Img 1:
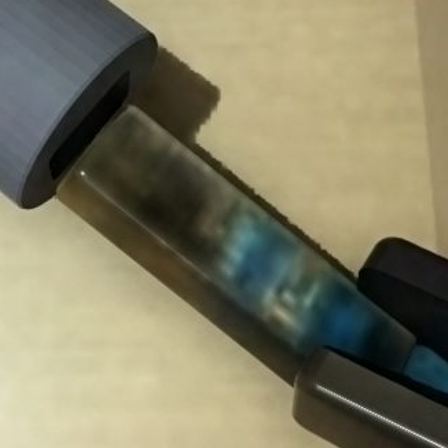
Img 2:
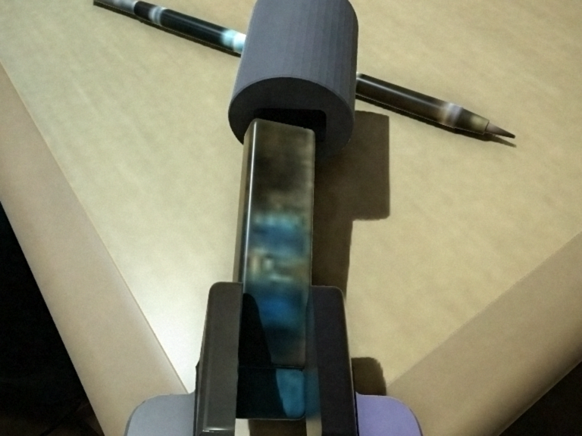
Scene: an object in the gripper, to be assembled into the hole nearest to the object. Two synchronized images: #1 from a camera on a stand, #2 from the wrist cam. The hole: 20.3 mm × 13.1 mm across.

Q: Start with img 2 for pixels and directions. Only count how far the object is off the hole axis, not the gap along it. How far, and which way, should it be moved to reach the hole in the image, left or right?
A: 2.8 mm right
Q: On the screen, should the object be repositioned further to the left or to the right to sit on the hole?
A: It should be repositioned further to the right.
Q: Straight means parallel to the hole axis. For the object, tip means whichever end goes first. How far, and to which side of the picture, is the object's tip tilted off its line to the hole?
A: 5° to the left
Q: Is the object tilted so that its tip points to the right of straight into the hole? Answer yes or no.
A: no
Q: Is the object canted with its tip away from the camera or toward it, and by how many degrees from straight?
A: Tip toward the camera, 13°
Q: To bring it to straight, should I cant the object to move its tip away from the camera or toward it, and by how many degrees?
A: Tip away from the camera, 13°
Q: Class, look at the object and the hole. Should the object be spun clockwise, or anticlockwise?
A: anticlockwise
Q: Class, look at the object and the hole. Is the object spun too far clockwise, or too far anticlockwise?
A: clockwise
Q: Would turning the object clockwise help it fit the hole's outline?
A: No.
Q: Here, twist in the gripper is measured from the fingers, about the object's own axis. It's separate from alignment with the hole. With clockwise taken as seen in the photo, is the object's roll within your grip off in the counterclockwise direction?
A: No
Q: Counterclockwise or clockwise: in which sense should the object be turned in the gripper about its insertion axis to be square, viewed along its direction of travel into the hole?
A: Counterclockwise
